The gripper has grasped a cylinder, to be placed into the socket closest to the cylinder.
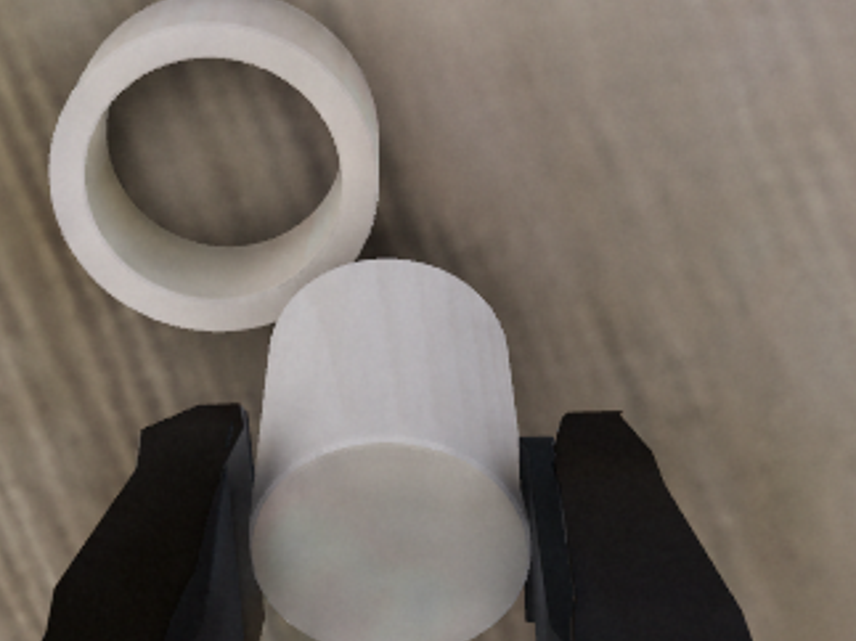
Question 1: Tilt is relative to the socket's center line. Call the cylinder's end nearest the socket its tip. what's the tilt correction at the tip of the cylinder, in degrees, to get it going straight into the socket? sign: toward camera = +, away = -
-8°
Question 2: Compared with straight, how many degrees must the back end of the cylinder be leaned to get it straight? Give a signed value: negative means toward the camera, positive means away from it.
-8°
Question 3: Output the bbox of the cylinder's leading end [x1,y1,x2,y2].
[269, 257, 507, 455]
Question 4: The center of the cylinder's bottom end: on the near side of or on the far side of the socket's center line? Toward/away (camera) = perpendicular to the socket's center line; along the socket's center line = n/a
Far side
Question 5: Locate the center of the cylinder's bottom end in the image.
(388, 359)
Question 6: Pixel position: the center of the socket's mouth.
(212, 182)
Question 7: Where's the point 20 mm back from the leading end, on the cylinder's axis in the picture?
(388, 480)
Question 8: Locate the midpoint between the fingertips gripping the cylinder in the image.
(388, 485)
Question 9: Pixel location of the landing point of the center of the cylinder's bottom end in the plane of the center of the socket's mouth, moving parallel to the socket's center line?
(387, 333)
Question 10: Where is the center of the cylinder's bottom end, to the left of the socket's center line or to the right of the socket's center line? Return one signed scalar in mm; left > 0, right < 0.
-23.7
